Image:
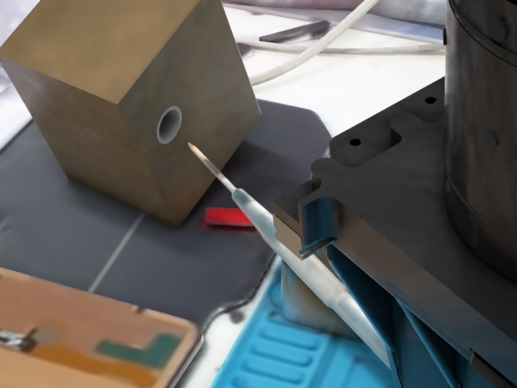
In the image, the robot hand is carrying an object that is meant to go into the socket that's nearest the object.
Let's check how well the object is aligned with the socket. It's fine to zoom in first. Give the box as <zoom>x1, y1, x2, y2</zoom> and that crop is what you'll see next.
<zoom>110, 60, 280, 230</zoom>
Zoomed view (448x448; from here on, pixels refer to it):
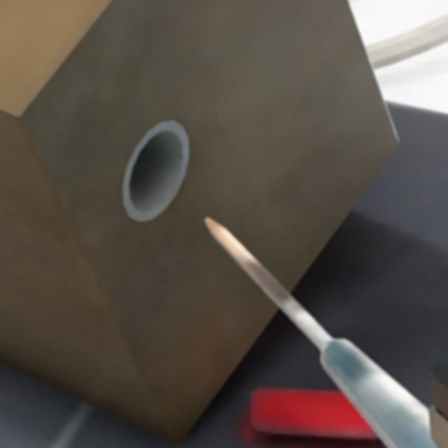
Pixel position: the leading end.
(206, 219)
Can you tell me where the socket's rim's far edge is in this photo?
(177, 180)
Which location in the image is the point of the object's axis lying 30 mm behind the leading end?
(363, 382)
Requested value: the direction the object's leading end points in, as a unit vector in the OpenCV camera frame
[-0.59, -0.60, 0.54]
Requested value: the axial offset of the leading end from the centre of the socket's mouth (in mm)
4.0 mm
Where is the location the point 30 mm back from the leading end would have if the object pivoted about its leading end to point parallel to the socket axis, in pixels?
(425, 312)
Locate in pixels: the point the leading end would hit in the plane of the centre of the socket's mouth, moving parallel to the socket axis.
(178, 207)
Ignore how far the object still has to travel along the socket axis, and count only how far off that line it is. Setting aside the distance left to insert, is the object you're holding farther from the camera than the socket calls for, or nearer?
Farther
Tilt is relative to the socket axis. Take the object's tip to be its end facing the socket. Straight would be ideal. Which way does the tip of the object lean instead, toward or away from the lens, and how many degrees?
Away from the lens, 7°
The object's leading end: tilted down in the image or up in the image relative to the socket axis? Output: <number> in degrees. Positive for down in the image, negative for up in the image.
-18
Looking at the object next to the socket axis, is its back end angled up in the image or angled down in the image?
down
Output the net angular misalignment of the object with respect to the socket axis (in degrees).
20 deg
